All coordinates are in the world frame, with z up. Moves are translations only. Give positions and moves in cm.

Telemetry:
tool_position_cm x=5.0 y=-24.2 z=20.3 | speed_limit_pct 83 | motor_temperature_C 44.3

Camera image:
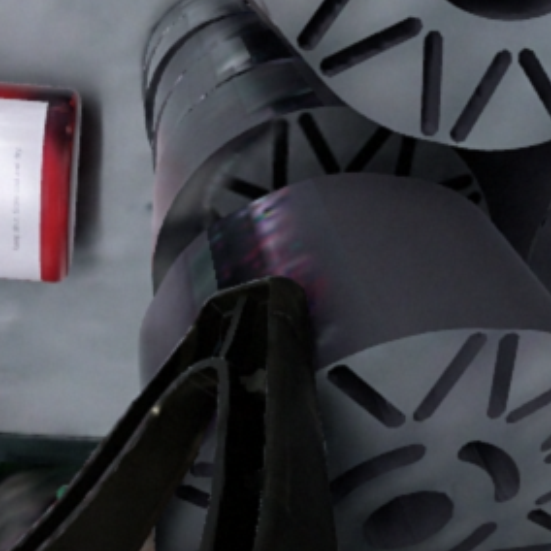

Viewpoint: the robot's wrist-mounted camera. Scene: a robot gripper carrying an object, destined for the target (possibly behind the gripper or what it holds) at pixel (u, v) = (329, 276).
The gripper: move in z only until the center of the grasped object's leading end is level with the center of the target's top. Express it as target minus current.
x=0.0 y=0.0 z=-2.2
